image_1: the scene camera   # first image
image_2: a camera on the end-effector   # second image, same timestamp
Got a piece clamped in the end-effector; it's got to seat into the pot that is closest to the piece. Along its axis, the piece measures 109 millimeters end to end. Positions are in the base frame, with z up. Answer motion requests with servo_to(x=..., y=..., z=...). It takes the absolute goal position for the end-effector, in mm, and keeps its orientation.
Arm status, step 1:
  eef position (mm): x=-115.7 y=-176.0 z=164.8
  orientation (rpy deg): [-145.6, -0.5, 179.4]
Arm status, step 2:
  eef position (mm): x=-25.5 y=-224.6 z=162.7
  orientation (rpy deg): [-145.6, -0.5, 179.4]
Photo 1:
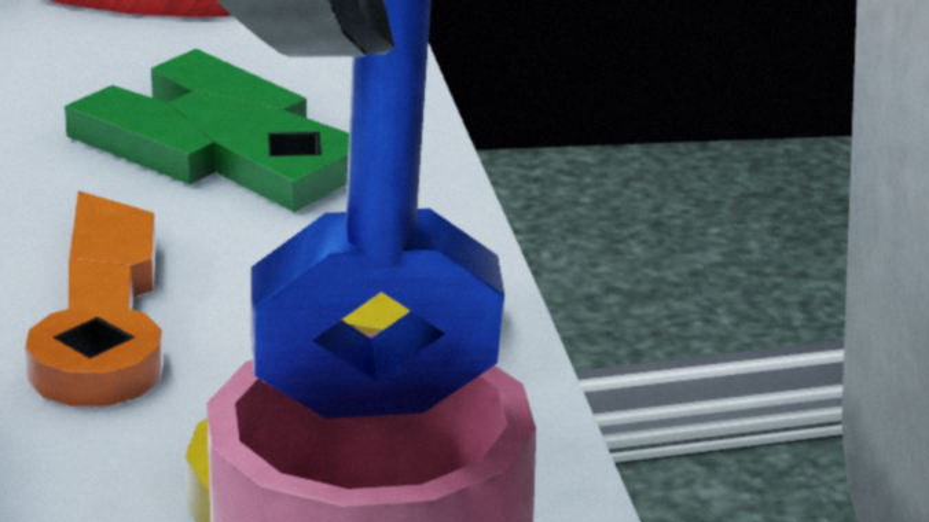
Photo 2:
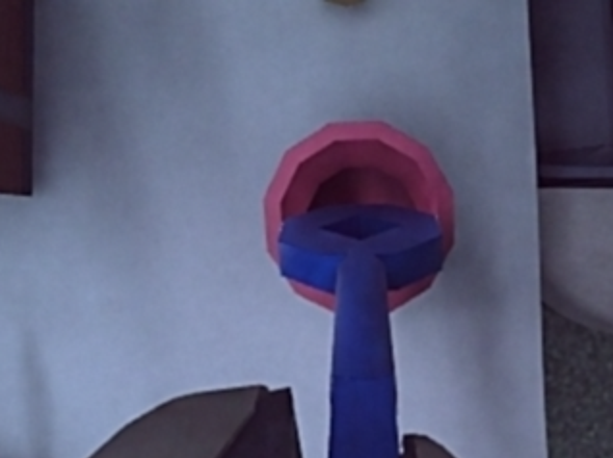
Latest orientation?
[-145.6, -0.5, 179.4]
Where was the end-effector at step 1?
x=-115.7 y=-176.0 z=164.8
